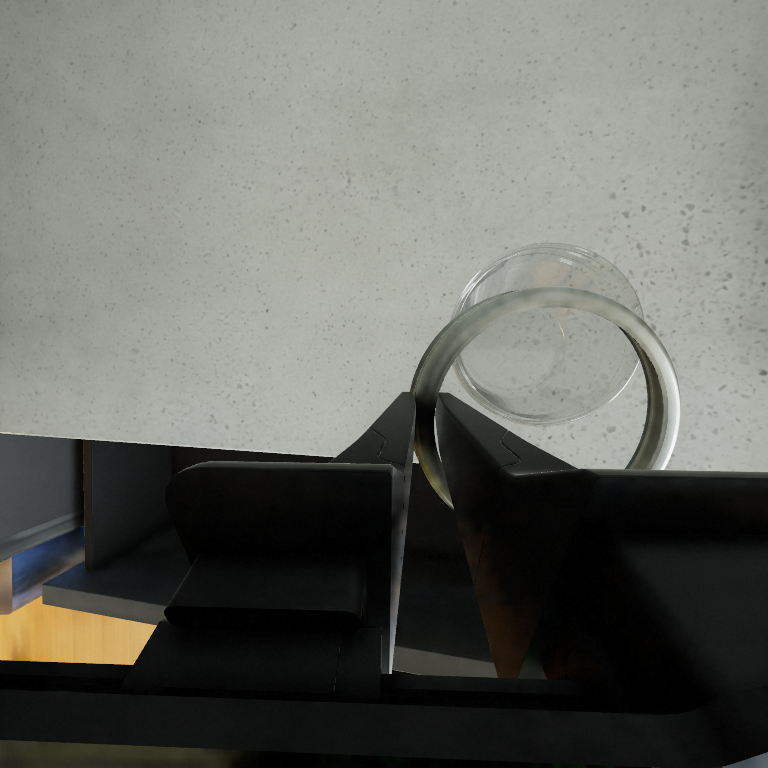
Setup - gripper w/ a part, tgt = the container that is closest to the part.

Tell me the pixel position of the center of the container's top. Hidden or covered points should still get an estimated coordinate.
[544, 335]

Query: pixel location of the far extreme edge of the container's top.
[647, 333]

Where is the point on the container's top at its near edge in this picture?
[450, 336]

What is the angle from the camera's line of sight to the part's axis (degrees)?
27°

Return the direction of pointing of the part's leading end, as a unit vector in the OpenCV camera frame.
[0.03, -0.14, 0.99]

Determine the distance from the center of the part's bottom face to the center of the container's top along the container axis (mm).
27 mm

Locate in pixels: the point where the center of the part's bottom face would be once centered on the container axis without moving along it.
[571, 326]

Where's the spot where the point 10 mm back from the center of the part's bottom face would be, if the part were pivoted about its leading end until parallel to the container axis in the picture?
[536, 416]

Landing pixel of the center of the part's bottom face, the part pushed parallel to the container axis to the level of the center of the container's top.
[509, 404]

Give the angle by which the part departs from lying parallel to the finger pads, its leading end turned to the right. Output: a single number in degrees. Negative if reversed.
0

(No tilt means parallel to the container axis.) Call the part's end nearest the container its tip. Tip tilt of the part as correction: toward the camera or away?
As correction, the tip should be tilted 7° away from the camera.

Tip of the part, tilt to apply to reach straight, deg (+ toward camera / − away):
-7°

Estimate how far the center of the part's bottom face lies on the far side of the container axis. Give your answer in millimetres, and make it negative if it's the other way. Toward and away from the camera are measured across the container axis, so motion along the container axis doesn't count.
-15

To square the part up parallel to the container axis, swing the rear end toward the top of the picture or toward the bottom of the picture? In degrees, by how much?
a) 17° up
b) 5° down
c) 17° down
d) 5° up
d

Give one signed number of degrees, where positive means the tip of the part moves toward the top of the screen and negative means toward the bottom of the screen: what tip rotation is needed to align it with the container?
-5
